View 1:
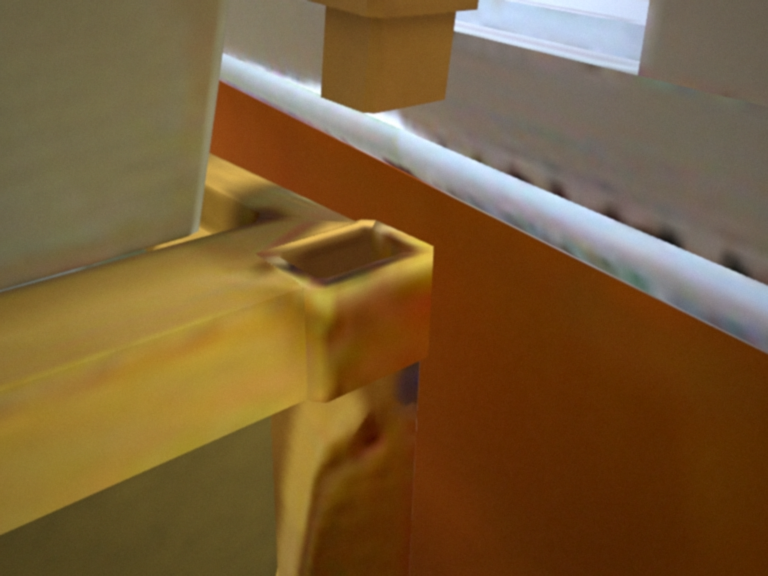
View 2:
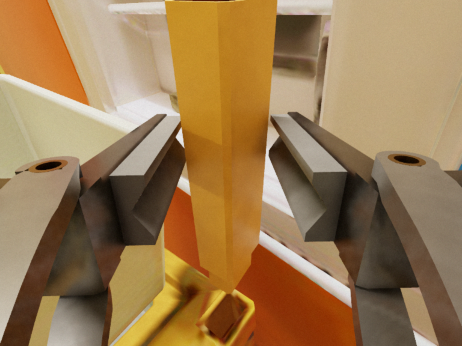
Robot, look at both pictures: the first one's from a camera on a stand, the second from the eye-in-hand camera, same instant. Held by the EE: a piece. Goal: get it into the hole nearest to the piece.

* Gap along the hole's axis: 33.9 mm
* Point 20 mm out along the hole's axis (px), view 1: (345, 168)
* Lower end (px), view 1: (384, 97)
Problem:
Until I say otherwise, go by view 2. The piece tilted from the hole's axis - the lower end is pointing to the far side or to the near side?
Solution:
Far side
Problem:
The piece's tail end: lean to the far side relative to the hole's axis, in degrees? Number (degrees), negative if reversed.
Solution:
-2
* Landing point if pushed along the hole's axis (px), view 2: (235, 301)
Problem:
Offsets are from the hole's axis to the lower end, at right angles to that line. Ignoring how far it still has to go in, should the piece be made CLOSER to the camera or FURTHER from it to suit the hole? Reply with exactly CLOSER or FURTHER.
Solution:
CLOSER
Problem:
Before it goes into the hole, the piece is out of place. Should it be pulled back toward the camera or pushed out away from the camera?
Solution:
Pulled back
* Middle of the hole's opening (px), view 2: (225, 314)
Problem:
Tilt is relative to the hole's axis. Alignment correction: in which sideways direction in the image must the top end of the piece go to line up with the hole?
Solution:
Left
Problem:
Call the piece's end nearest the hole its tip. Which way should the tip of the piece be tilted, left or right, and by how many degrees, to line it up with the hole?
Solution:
Right, 4 degrees
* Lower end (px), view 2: (230, 271)
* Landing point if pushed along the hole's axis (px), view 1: (381, 240)
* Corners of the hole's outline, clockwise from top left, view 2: (227, 291), (247, 305), (222, 340), (202, 323)
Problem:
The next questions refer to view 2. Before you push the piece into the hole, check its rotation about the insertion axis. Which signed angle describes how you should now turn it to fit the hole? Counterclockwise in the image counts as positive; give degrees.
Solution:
-6°
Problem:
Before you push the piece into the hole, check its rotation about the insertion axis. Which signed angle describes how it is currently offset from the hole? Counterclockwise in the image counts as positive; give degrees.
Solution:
+6°
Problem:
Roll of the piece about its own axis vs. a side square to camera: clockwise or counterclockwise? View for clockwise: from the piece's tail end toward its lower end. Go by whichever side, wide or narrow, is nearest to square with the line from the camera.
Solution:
Clockwise
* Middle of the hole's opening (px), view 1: (345, 251)
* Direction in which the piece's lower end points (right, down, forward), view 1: [-0.09, 0.88, 0.47]
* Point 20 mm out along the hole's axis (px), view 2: (222, 298)
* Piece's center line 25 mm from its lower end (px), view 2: (230, 245)
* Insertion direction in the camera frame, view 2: [0.09, 0.82, 0.57]
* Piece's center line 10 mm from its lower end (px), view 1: (388, 50)
